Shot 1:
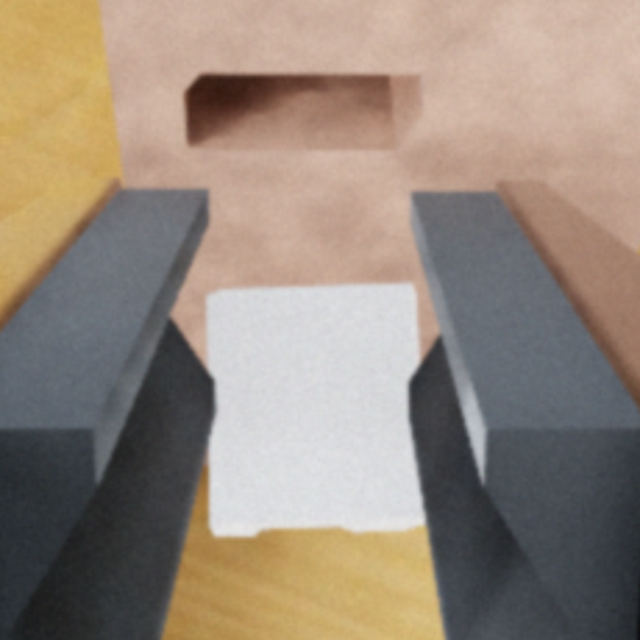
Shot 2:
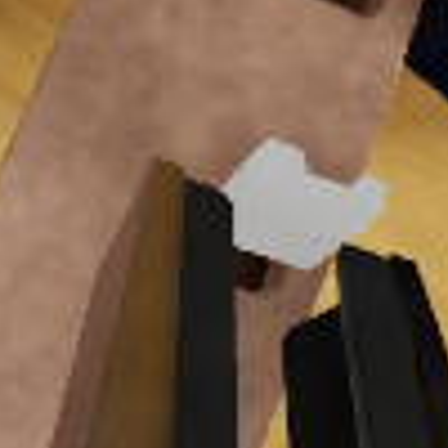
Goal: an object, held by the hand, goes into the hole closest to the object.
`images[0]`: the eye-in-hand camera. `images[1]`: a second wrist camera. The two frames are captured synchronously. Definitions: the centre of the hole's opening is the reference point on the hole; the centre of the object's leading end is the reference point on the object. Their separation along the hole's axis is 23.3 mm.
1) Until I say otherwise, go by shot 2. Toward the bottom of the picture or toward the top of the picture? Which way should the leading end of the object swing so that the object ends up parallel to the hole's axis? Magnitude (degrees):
up, 16 deg
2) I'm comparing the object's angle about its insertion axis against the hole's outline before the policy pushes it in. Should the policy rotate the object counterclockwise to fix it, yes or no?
No.
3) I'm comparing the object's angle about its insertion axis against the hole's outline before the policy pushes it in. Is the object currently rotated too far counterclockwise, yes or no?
Yes.
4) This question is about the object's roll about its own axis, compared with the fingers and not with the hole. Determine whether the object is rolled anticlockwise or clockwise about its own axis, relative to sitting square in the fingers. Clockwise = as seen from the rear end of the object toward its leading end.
anticlockwise
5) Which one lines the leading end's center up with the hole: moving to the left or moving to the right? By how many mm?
0 mm
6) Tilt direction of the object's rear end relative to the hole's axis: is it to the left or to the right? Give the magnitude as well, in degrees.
right, 6 deg
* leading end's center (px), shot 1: (312, 297)
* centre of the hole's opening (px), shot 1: (305, 113)
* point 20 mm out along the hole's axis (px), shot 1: (313, 268)
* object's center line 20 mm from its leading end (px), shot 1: (318, 505)
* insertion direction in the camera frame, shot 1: [-0.08, -0.87, 0.49]
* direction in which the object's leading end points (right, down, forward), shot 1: [-0.04, -0.98, 0.21]
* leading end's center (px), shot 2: (260, 235)
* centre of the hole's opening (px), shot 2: (222, 246)
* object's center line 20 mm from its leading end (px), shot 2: (314, 183)
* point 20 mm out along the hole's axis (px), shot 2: (252, 237)
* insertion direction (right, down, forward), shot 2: [-0.27, 0.20, 0.94]
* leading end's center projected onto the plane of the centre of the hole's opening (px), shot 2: (223, 245)
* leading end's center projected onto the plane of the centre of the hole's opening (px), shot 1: (303, 114)
